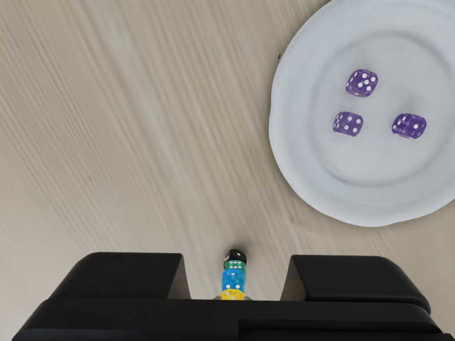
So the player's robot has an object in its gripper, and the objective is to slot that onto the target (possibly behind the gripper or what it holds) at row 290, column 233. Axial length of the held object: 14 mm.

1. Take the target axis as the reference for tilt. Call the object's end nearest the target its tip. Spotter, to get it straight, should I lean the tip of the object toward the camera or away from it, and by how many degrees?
Away from the camera, 13°
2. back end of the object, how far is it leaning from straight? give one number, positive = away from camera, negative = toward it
+13°
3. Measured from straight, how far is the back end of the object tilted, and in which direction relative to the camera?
13°, away from the camera
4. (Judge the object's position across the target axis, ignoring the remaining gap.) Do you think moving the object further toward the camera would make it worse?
Yes
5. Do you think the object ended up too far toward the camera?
Yes
